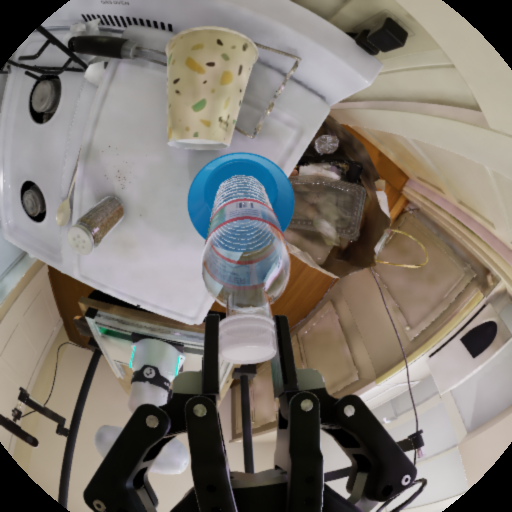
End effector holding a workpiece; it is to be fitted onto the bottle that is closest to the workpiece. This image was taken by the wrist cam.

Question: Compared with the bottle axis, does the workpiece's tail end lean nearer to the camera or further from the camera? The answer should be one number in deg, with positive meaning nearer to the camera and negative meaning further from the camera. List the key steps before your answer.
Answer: If it were straight, the workpiece would be seen about 54° from end-on
It's seen about 63° from end-on
Its tail end leans 63 - 54 = 9° further from the camera, so its leading end points nearer to the camera
Answer: -9
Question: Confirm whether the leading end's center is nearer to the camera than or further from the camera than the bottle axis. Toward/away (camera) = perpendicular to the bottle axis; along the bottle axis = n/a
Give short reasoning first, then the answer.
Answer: Leading end at (246, 327), bottle at (249, 322)
Gap along the axis ≈ 7.7 mm
Pushed straight on, it lands at (245, 315)
Its miss has a component of 6.3 px nearer to the camera
Scale that way ≈ 1.18 px/mm
Offset = 6.3 / 1.18 = 5.3 mm
Answer: nearer
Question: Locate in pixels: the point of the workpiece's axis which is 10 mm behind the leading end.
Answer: (247, 346)
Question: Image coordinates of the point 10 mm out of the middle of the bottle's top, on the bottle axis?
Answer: (250, 337)
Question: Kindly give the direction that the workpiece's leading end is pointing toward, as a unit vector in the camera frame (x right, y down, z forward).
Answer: [-0.08, -0.70, 0.71]
